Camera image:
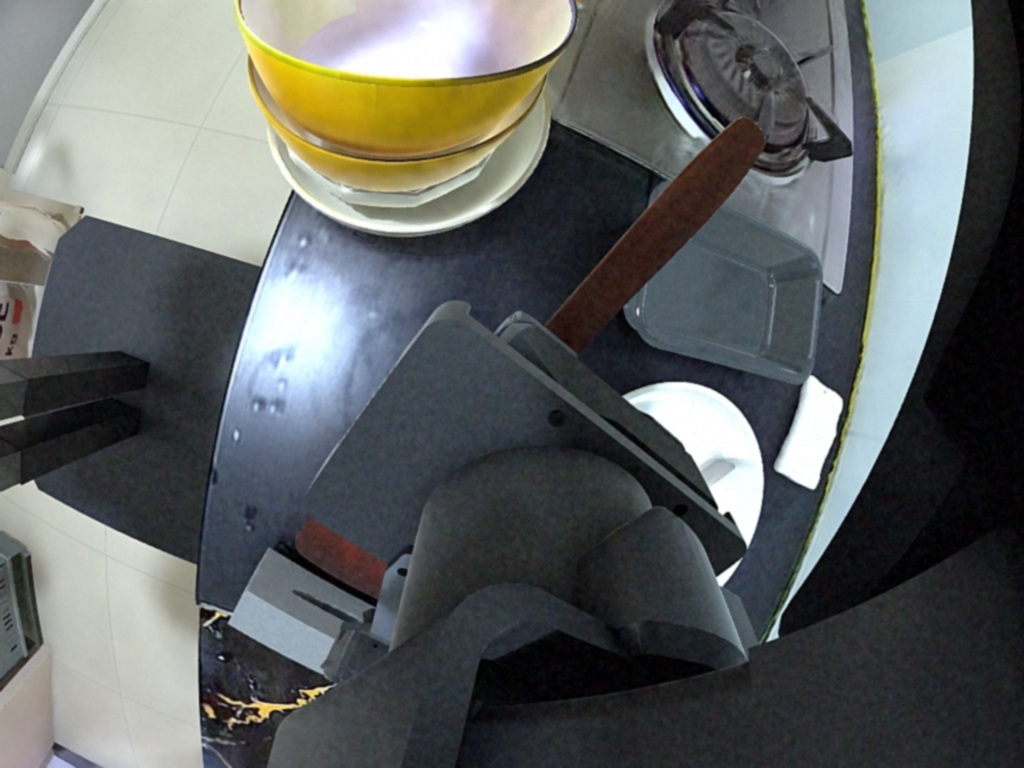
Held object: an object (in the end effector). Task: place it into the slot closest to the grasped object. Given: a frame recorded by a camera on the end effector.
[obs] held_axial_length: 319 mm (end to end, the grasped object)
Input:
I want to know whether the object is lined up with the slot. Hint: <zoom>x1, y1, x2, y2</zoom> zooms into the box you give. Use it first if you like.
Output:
<zoom>120, 210, 660, 750</zoom>
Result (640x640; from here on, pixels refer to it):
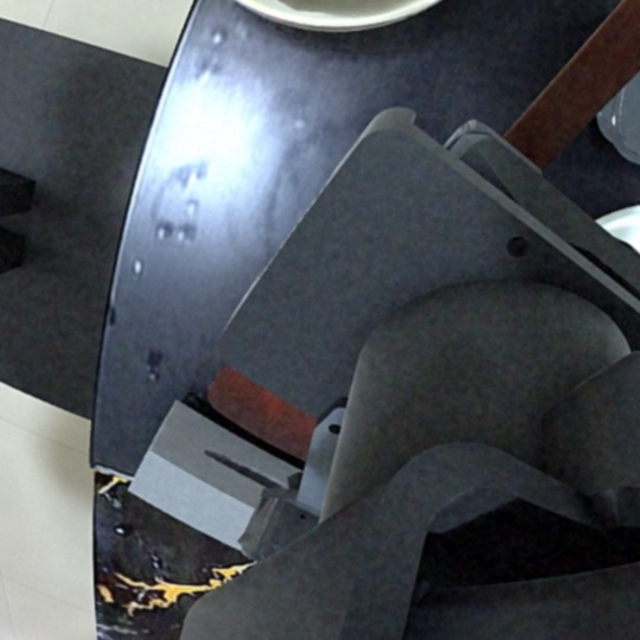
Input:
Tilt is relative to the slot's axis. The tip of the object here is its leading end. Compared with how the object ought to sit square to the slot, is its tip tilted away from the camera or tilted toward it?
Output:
Away from the camera
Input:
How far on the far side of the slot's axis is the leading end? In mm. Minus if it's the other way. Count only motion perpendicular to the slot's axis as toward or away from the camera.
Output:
0.6
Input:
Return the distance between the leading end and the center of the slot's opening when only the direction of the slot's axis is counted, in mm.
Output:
22.8
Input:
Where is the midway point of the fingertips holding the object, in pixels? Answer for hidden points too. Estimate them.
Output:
(486, 189)
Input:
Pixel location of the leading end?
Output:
(260, 437)
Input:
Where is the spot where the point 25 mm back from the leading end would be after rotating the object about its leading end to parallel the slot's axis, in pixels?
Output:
(281, 411)
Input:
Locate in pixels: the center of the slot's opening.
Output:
(268, 481)
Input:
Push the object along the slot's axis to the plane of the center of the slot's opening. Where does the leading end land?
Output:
(243, 459)
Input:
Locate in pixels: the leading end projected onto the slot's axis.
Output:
(286, 461)
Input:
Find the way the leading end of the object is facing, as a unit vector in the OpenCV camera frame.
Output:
[-0.64, 0.69, 0.33]
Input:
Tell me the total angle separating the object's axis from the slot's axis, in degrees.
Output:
7
